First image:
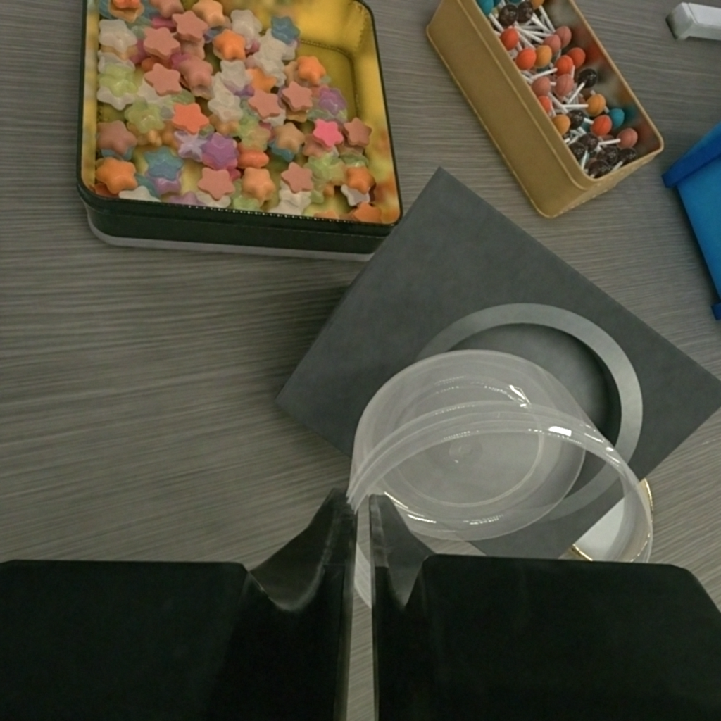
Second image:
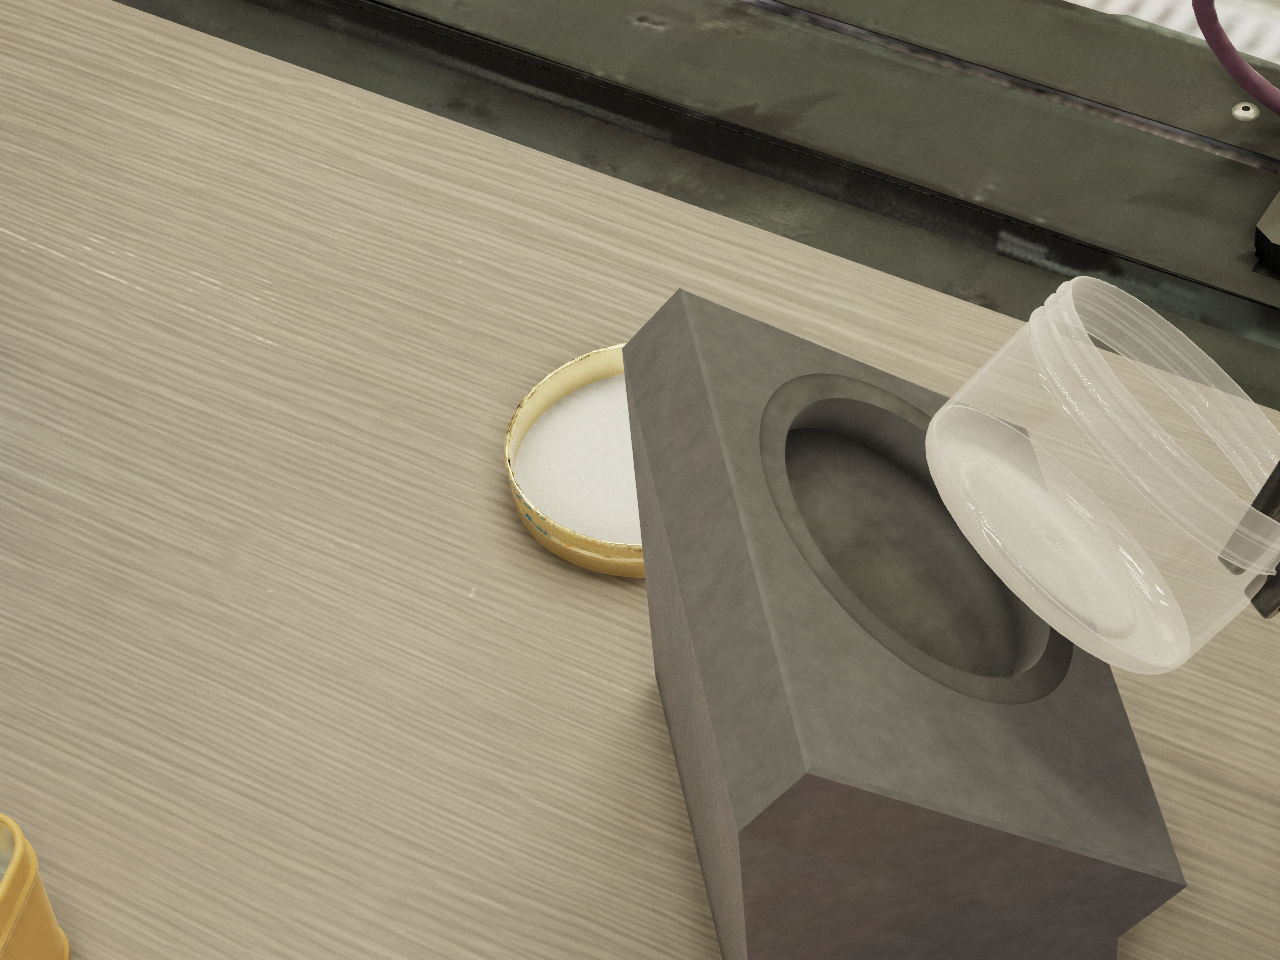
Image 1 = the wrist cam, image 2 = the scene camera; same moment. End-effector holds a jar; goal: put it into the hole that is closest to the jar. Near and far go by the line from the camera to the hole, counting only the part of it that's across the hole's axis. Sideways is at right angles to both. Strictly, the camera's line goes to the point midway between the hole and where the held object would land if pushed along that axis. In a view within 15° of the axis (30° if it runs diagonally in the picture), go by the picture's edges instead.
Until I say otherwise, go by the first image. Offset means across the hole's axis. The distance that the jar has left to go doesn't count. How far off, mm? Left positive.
21.2 mm
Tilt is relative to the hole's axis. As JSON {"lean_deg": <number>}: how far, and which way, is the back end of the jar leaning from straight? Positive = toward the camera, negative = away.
{"lean_deg": -10.5}
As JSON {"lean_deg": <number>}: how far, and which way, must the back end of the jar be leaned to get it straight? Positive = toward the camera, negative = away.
{"lean_deg": 10.5}
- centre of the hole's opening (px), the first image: [515, 421]
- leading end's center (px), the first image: [464, 443]
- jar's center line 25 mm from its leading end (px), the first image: [476, 488]
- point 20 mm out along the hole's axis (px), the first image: [526, 441]
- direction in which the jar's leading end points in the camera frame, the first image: [0.06, -0.42, 0.91]
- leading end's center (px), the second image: [1041, 553]
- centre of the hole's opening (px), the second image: [920, 534]
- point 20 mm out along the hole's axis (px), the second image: [974, 484]
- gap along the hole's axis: 21.9 mm
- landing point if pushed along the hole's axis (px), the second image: [980, 606]
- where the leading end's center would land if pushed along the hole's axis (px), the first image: [459, 421]
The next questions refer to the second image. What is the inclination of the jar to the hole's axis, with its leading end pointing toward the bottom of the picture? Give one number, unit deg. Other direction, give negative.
2.2
